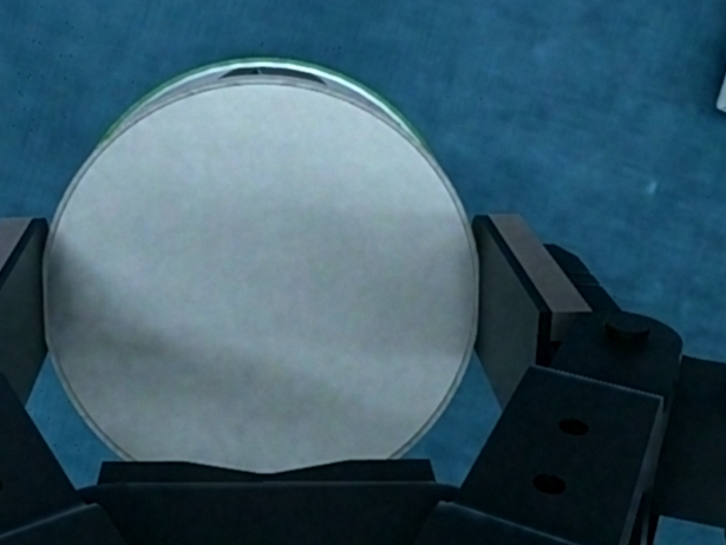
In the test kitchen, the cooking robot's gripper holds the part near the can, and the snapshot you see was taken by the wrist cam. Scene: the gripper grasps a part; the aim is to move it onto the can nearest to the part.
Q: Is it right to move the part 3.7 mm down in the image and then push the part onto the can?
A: No. That move goes the wrong way. Tilt the part's rear end 4° up in the image, pivoting on its leading end. Move the part 3.7 mm up in the image. Then guide it straight on.
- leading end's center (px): (260, 285)
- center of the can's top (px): (261, 256)
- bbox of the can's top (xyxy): [63, 57, 462, 451]
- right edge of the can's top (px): (462, 257)
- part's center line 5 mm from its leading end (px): (260, 294)
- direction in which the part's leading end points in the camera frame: [0.00, -0.12, 0.99]
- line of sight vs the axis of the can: 12°

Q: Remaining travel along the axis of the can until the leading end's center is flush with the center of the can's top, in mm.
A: Unclear from nearly end-on: roughly 0 to 16 mm. A look from the side would settle it.
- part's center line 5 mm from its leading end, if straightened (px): (259, 292)
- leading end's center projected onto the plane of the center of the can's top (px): (260, 278)
